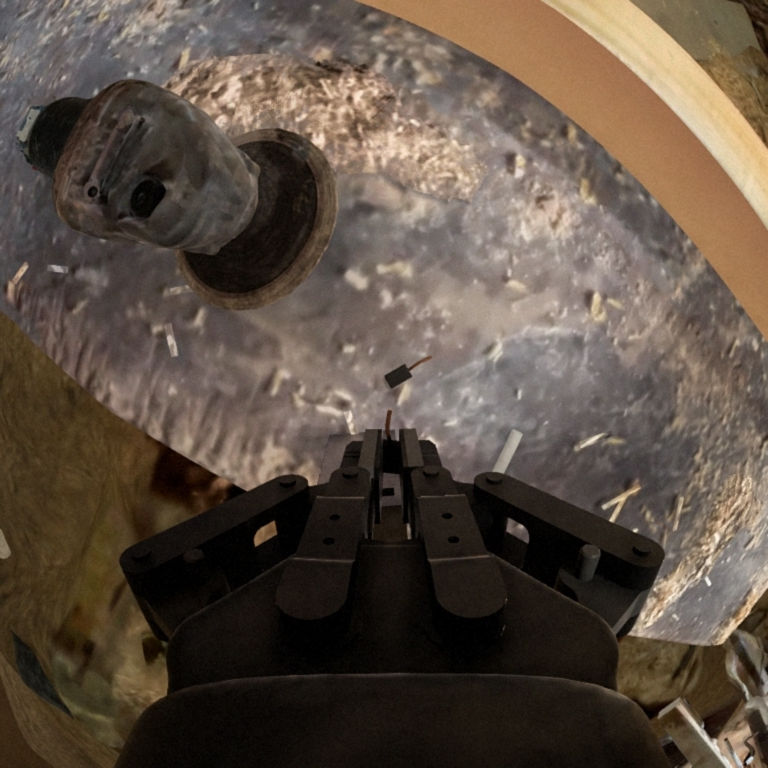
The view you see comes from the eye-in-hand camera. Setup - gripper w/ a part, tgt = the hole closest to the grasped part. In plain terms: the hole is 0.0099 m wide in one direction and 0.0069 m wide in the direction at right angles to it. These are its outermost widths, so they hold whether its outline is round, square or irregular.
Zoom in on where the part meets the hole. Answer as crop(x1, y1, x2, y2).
crop(350, 400, 470, 520)
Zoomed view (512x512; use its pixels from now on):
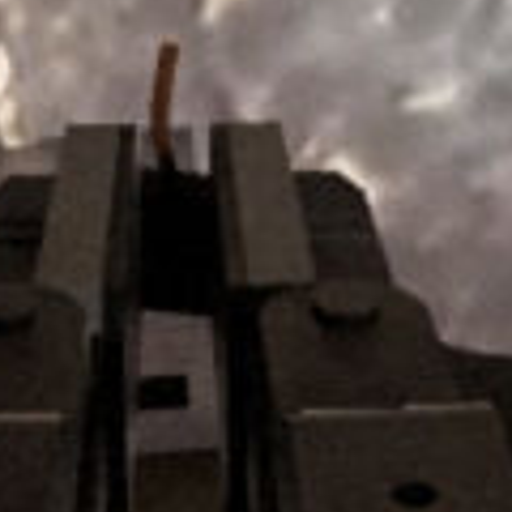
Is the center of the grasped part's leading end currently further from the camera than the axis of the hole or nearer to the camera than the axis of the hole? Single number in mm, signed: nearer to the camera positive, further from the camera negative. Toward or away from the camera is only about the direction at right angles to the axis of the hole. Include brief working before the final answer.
Leading end at [175, 300], hole at [141, 394]
Gap along the axis ≈ 10.8 mm
Pushed straight in, it lands at [183, 391]
Its miss has a component of 0.9 px nearer to the camera
Scale that way ≈ 5.03 px/mm
Offset = 0.9 / 5.03 = 0.2 mm
=> 0.2
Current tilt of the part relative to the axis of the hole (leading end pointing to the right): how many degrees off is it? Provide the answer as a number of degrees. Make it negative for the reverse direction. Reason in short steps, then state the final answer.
Leading end at [175, 300]
20 mm back along its center line: [172, 128]
If it were straight, that would be at [158, 115]
The difference has a component of 12.0 px to the right
At about 10.6 px/mm, that's 12.0 / 10.6 = 1.1 mm
Its rear end leans asin(1.1 / 20) = 3° that way, so its leading end points to the left
=> -3
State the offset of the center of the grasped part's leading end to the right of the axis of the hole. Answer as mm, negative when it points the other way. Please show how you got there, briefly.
Leading end at [175, 300], hole at [141, 394]
Gap along the axis ≈ 10.8 mm
Pushed straight in, it lands at [183, 391]
Its miss has a component of 41.9 px to the right
Scale that way ≈ 9.77 px/mm
Offset = 41.9 / 9.77 = 4.3 mm
=> 4.3
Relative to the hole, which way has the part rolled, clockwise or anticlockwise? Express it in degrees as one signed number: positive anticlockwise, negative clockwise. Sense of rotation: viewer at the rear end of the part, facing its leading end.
-15
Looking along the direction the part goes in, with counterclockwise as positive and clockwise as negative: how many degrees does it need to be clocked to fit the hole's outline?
15°
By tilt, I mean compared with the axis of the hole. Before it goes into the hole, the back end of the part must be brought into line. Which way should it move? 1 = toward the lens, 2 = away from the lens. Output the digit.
2
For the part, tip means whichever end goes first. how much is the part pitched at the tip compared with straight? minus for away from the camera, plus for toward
-8°
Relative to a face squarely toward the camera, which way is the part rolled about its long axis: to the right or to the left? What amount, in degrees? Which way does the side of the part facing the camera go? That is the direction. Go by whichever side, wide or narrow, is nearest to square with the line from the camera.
Left, 12°
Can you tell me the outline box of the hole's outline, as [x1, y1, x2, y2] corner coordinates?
[93, 373, 191, 415]
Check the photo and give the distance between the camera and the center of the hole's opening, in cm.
17.4 cm
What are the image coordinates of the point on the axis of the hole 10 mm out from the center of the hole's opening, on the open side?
[132, 309]
